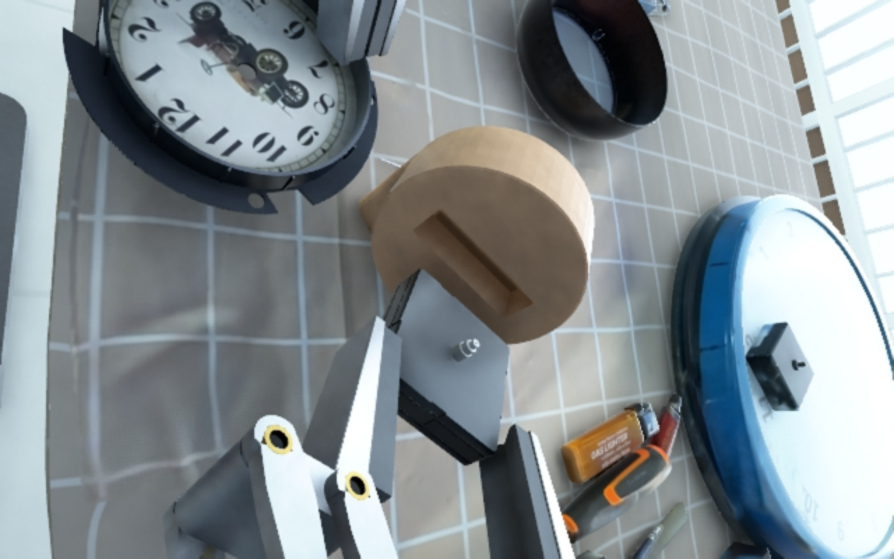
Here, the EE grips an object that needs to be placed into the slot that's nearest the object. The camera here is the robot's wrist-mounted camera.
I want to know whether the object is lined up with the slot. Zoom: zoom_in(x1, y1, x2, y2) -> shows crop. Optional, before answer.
zoom_in(310, 90, 670, 450)
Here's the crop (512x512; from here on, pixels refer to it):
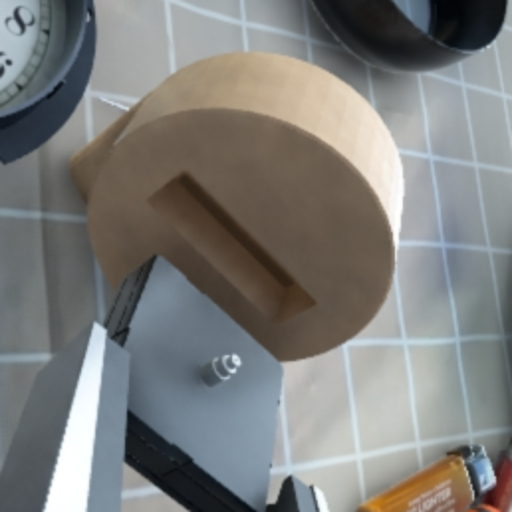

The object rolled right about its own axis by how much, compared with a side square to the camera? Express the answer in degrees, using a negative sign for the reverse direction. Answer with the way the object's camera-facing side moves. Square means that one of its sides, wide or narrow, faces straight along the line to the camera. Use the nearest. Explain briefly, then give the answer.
Across its leading end, its midline runs from (140, 262) to (267, 375)
Square to the camera, that would run from (119, 297) to (294, 344)
So it's rolled about 34° right
=> +34

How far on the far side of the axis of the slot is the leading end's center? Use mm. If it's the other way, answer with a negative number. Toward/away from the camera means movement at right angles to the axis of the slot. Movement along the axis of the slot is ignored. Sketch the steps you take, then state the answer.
Leading end at (206, 321), slot at (233, 252)
Gap along the axis ≈ 14.4 mm
Pushed straight in, it lands at (218, 290)
Its miss has a component of 40.9 px farther from the camera
Scale that way ≈ 2.41 px/mm
Offset = 40.9 / 2.41 = 17.0 mm
=> +17.0

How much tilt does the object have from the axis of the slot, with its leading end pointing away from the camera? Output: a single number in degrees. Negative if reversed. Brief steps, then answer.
If it were straight, the object would be seen about 46° from end-on
It's seen about 42° from end-on
Its rear end leans 46 - 42 = 4° closer to the camera, so its leading end points farther from the camera
=> +4
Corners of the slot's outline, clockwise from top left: (145, 200), (184, 169), (318, 303), (275, 325)
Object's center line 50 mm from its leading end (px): (172, 451)
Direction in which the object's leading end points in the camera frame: [0.19, -0.60, 0.78]
